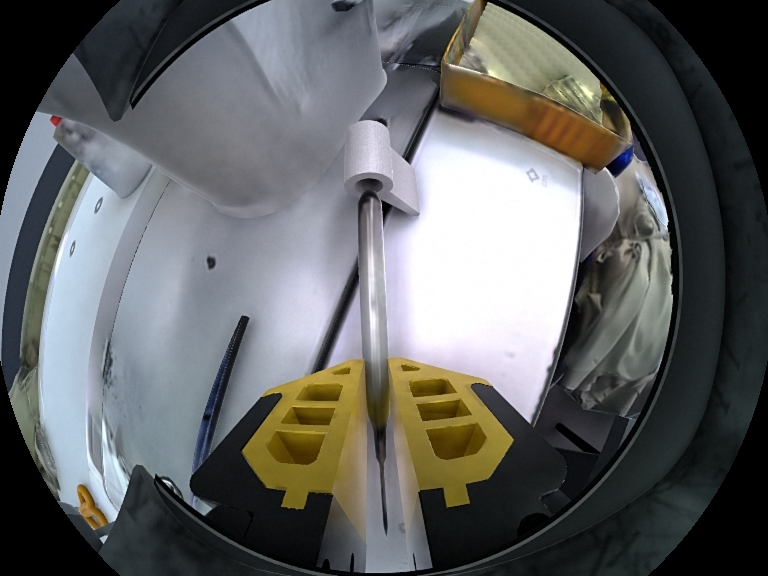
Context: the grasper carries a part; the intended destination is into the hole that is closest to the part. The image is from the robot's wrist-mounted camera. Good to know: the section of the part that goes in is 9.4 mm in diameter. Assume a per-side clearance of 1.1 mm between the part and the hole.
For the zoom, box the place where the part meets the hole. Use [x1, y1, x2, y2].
[310, 150, 440, 280]
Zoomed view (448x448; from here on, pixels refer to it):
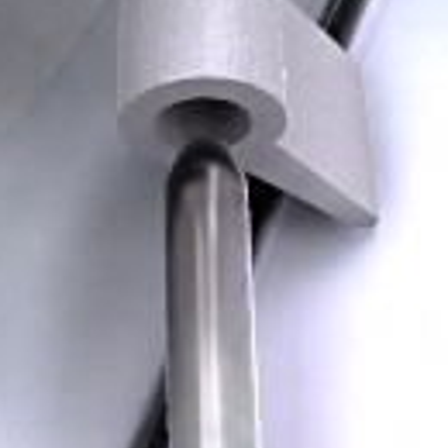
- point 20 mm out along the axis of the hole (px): [208, 281]
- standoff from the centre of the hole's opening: 3 mm
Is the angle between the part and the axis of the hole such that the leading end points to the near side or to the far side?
near side
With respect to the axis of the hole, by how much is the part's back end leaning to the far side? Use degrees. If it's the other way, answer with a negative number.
4
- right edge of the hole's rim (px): [253, 123]
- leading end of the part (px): [203, 148]
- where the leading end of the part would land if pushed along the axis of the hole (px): [202, 125]
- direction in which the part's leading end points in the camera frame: [-0.05, -0.99, 0.12]
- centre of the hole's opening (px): [202, 125]
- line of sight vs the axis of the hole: 57 degrees
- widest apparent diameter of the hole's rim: 100 px
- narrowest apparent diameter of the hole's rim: 53 px
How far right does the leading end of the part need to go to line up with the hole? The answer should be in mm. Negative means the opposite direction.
0
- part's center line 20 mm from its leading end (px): [209, 313]
